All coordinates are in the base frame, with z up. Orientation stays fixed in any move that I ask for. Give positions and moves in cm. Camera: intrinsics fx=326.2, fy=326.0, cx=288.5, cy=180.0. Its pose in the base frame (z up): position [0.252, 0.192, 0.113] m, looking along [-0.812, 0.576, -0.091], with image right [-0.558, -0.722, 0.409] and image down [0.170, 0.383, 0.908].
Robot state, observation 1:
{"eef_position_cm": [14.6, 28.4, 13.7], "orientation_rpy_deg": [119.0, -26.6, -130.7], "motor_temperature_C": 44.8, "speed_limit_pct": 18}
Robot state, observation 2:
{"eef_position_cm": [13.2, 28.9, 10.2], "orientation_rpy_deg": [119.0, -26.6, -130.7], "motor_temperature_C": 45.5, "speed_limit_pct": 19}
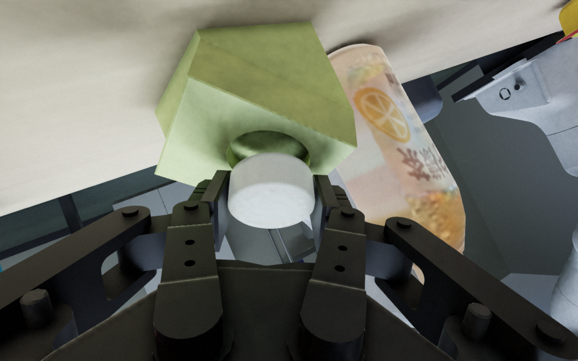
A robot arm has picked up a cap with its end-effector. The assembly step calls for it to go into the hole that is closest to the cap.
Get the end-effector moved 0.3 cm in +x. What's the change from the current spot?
[0.3, 0.0, 0.0]
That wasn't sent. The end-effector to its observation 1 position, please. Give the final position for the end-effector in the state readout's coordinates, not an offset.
[14.6, 28.4, 13.7]
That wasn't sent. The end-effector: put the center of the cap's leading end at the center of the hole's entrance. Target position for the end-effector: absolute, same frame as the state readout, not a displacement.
[13.0, 28.8, 9.3]
